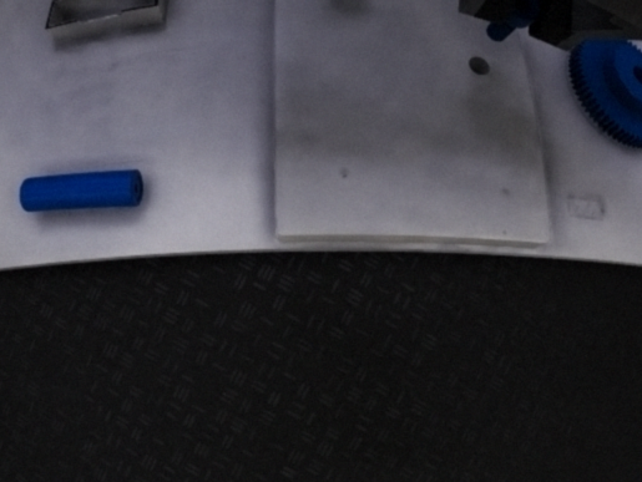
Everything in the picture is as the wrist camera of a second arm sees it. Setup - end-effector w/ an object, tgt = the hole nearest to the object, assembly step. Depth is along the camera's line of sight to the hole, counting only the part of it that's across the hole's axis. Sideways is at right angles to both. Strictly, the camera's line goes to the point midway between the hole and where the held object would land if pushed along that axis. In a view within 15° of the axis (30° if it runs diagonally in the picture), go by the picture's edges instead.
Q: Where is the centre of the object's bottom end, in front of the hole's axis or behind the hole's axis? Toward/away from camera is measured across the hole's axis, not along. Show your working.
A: Leading end at (496, 32), hole at (479, 65)
Gap along the axis ≈ 16.5 mm
Pushed straight in, it lands at (481, 53)
Its miss has a component of 11.3 px away from the viewer
Scale that way ≈ 1.69 px/mm
Offset = 11.3 / 1.69 = 6.7 mm
So: Behind

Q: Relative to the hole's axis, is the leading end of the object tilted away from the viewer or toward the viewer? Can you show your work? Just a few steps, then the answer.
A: Leading end at (496, 32)
20 mm back along its center line: (514, 13)
If it were straight, that would be at (516, 3)
The difference has a component of 7.6 px toward the viewer
At about 1.69 px/mm, that's 7.6 / 1.69 = 4.5 mm
Its top leans asin(4.5 / 20) = 13° that way, so its leading end points away from the viewer
So: Away

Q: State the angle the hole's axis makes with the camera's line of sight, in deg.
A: 40

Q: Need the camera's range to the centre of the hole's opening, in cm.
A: 20.6 cm
